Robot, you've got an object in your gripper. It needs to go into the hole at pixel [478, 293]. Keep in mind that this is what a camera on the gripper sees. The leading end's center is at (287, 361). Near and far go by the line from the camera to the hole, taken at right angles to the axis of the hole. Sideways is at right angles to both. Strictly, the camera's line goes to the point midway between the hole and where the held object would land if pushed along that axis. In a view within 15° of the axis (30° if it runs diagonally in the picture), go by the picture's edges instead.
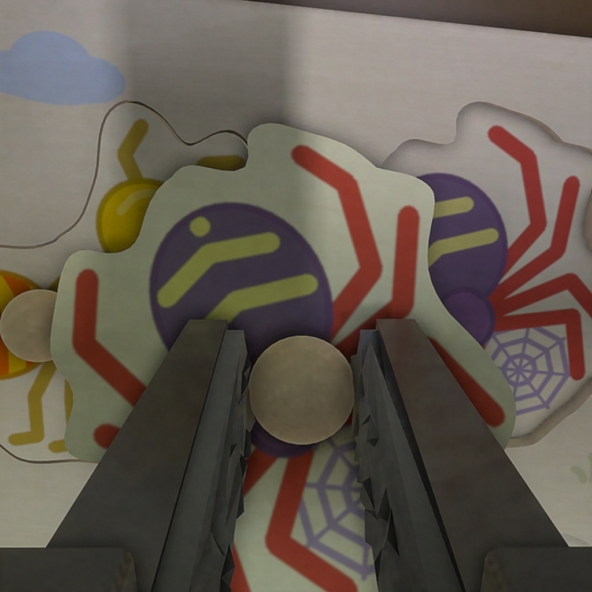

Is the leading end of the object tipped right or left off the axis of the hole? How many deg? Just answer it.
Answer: 12 degrees left

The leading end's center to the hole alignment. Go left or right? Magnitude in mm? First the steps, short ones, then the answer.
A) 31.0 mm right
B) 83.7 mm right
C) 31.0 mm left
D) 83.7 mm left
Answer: Leading end at (287, 361), hole at (478, 293)
Gap along the axis ≈ 29.4 mm
Pushed straight in, it lands at (289, 304)
Its miss has a component of 169.2 px left
Scale that way ≈ 5.45 px/mm
Offset = 169.2 / 5.45 = 31.0 mm
Final answer: A

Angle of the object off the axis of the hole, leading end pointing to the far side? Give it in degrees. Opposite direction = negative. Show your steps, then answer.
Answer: Leading end at (287, 361)
10 mm back along its center line: (287, 357)
If it were straight, that would be at (286, 390)
The difference has a component of 26.9 px to the near side
At about 7.94 px/mm, that's 26.9 / 7.94 = 3.4 mm
Its back end leans asin(3.4 / 10) = 20° that way, so its leading end points to the far side
Final answer: +20

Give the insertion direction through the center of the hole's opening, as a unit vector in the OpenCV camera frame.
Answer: [0.00, -0.25, 0.97]

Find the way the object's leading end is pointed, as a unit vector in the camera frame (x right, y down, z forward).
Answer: [-0.01, 0.16, 0.99]

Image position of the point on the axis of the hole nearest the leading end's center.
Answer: (543, 346)
